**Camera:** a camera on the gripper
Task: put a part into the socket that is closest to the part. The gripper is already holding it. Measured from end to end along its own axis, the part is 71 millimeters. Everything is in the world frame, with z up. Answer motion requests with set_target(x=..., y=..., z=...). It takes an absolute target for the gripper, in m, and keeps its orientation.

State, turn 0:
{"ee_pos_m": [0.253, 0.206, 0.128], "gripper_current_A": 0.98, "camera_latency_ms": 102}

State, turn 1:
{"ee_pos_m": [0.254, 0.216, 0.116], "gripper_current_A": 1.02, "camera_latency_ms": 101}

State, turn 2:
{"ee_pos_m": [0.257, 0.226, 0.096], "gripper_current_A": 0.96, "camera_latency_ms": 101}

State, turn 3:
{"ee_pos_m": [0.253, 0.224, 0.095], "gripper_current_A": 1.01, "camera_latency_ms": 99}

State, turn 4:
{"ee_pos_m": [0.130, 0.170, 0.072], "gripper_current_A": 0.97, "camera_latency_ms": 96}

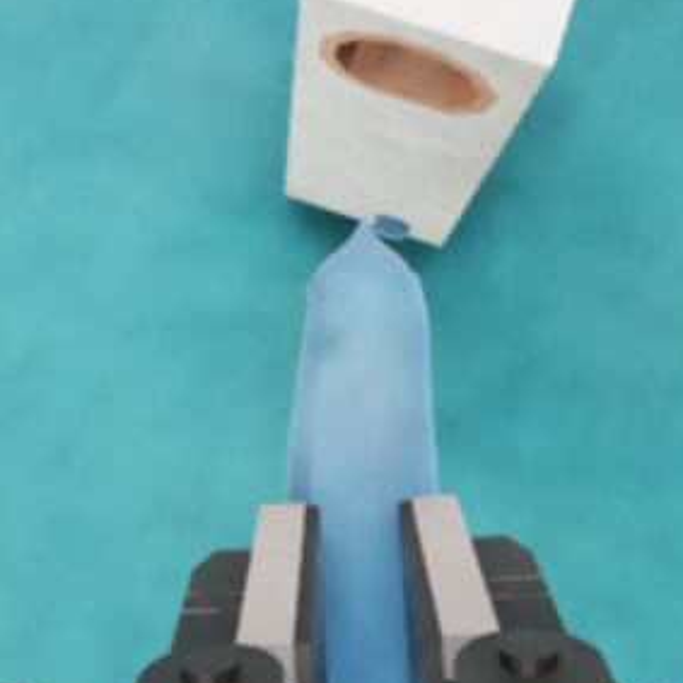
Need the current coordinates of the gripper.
[0.130, 0.170, 0.072]
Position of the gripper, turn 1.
[0.254, 0.216, 0.116]
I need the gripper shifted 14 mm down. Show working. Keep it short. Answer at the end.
Now at [0.130, 0.170, 0.072]
Move by [0.000, 0.000, -0.014]
x: 0.130 + 0.000 = 0.130
y: 0.170 + 0.000 = 0.170
z: 0.072 - 0.014 = 0.058
So: set_target(x=0.130, y=0.170, z=0.058)
